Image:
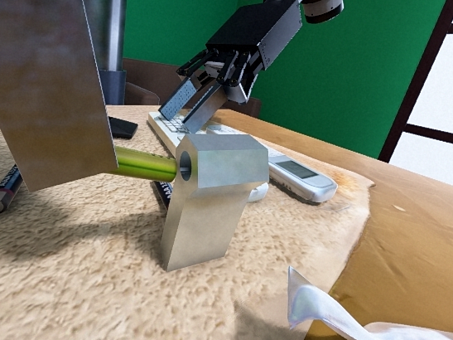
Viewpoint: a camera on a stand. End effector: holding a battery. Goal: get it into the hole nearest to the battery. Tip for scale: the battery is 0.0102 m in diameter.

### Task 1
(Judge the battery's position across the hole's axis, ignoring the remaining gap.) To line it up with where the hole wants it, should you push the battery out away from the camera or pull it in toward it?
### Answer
Pull in
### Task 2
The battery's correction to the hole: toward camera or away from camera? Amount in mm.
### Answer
Toward camera, 8.3 mm.
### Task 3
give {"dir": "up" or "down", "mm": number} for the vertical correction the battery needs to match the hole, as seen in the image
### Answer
{"dir": "up", "mm": 1.6}
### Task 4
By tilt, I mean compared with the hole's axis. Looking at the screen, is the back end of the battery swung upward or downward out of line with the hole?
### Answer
upward
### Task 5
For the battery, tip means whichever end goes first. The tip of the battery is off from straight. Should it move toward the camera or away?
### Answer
toward
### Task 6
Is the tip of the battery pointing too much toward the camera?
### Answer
No
